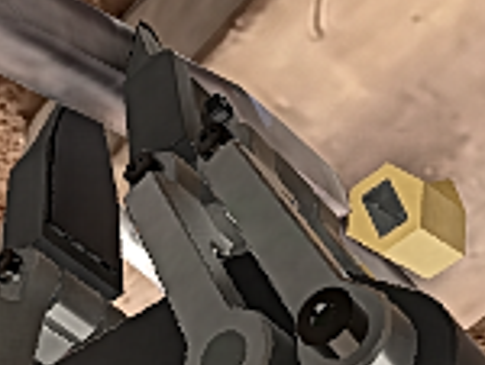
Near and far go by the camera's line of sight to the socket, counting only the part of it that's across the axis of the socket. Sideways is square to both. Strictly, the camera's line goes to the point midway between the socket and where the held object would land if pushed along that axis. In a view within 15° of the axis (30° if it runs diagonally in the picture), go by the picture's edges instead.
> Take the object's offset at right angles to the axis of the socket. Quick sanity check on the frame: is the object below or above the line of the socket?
Below

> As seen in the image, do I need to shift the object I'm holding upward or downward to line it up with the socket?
upward

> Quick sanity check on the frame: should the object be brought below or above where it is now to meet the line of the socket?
Above

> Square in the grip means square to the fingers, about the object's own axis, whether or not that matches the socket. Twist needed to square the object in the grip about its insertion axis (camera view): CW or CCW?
CCW

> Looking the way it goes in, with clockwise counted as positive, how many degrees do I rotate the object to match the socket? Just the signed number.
-9

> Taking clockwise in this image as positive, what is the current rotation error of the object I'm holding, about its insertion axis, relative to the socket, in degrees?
+9°

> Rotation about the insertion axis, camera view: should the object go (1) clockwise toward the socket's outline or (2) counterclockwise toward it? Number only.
2

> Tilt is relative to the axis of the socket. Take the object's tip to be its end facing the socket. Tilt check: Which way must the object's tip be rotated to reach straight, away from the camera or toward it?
The tip must be rotated 11° toward the camera.
